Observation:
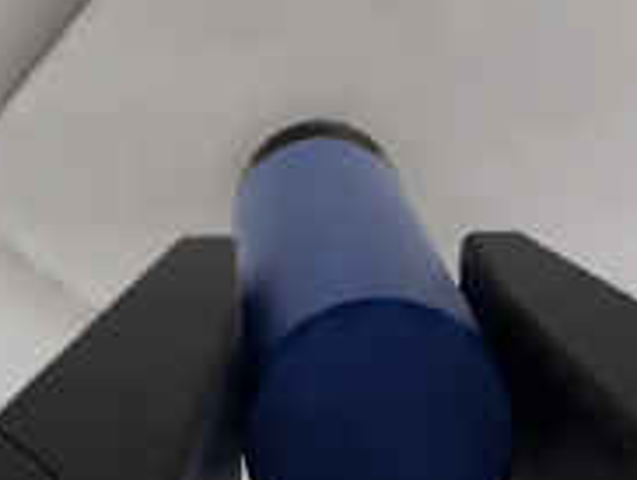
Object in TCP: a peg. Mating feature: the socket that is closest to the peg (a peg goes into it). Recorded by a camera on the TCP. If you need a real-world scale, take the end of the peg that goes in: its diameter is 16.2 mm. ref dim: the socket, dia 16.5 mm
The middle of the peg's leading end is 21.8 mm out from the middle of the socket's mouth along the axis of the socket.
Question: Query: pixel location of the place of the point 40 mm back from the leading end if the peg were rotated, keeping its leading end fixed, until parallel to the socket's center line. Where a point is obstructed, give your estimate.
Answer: (352, 380)
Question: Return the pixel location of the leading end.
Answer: (320, 225)
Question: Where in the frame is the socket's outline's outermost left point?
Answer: (238, 200)
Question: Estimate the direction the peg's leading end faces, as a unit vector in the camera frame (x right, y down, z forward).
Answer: [-0.01, -0.08, 1.00]
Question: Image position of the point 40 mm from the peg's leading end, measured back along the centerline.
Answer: (364, 374)
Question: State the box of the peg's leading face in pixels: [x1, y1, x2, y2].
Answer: [231, 136, 410, 313]
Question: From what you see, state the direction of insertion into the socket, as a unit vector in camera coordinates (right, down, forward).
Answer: [0.01, -0.09, 1.00]
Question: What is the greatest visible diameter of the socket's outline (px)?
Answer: 162 px
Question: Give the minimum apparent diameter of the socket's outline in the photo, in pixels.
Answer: 157 px
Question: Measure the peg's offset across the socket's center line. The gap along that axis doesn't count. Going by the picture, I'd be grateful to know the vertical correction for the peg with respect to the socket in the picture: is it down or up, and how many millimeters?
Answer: Down, 2.9 mm
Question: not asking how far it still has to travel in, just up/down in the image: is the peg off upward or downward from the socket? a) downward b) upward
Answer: b
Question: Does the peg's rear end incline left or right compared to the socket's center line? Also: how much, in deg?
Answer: Right, 1°
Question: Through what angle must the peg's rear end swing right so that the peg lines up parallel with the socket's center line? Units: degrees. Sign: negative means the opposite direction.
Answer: -1
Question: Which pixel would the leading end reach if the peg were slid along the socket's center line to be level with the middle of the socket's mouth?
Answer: (310, 173)
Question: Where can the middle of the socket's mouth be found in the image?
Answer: (319, 200)
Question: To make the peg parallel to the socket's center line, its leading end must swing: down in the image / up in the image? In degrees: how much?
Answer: Up, 1°
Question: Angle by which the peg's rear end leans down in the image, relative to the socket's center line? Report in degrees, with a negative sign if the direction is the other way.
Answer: -1
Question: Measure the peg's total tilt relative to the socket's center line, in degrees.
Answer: 1°
